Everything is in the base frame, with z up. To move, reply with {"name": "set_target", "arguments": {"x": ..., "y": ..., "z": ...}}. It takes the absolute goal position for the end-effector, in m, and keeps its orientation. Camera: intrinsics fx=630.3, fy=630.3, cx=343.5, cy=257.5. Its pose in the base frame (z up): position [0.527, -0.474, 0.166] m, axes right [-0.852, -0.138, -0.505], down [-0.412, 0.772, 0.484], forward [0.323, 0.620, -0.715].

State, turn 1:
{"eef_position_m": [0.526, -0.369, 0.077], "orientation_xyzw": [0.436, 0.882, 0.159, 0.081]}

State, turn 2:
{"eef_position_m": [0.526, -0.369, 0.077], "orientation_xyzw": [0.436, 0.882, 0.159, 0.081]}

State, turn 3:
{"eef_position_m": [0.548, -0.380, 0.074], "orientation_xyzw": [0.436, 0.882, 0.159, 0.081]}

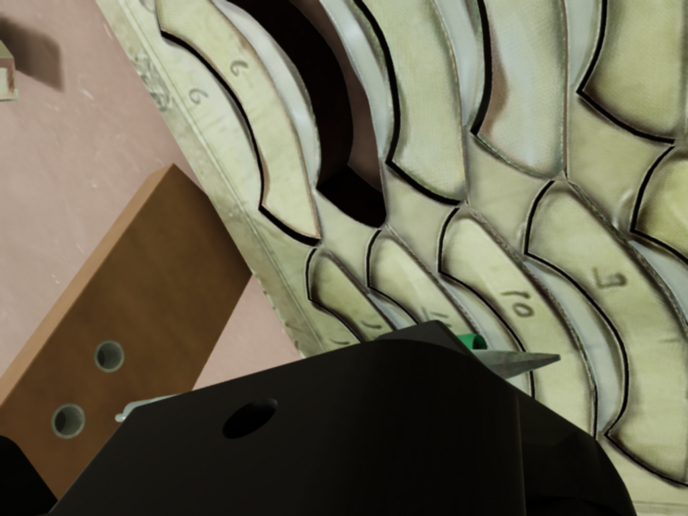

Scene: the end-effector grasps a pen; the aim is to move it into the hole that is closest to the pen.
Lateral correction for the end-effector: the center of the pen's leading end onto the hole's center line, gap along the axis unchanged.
{"name": "set_target", "arguments": {"x": 0.549, "y": -0.381, "z": 0.076}}

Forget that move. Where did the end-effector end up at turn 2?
[0.526, -0.369, 0.077]

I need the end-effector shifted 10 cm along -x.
{"name": "set_target", "arguments": {"x": 0.448, "y": -0.380, "z": 0.074}}
